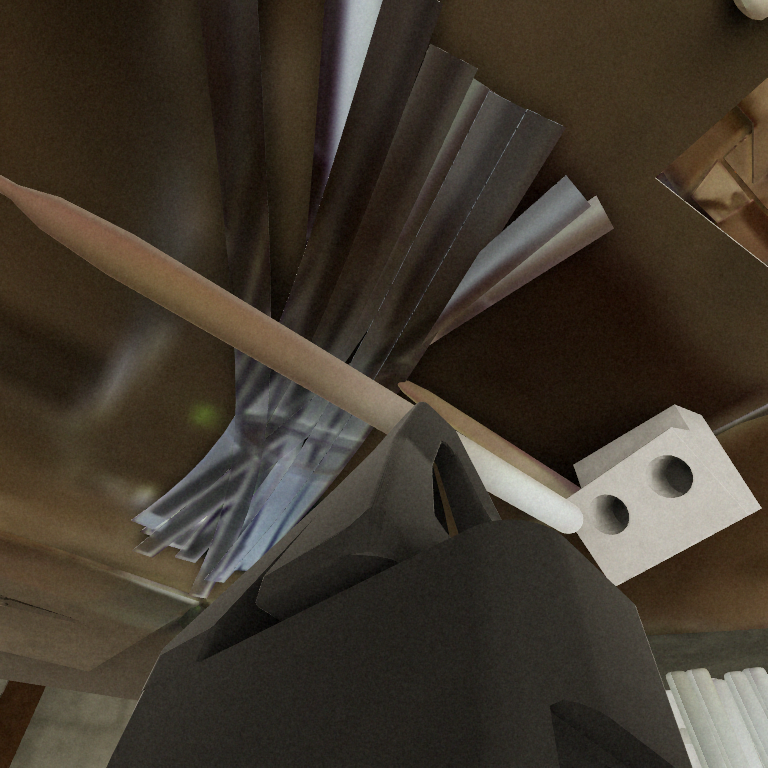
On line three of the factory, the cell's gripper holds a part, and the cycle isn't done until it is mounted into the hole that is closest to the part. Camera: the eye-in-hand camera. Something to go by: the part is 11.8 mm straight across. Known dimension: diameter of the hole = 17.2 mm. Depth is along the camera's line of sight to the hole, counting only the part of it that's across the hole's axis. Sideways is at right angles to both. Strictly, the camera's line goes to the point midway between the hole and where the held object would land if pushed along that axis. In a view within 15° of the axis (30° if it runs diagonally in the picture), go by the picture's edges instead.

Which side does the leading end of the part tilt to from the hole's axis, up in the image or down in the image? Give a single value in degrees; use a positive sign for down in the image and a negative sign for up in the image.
19.2

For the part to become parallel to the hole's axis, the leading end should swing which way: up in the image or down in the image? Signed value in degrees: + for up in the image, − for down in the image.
19.2

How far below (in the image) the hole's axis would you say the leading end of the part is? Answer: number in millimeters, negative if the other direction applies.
-1

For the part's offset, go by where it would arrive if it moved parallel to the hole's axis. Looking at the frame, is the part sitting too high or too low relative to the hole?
Too high

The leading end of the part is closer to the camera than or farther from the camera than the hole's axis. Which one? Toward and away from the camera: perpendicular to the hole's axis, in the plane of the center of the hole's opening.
farther
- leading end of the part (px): [570, 519]
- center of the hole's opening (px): [608, 514]
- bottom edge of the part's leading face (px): [573, 534]
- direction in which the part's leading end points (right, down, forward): [0.68, 0.43, 0.59]
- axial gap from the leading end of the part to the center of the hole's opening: 34 mm
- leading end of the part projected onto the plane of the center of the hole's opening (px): [602, 513]
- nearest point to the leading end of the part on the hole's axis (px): [576, 521]
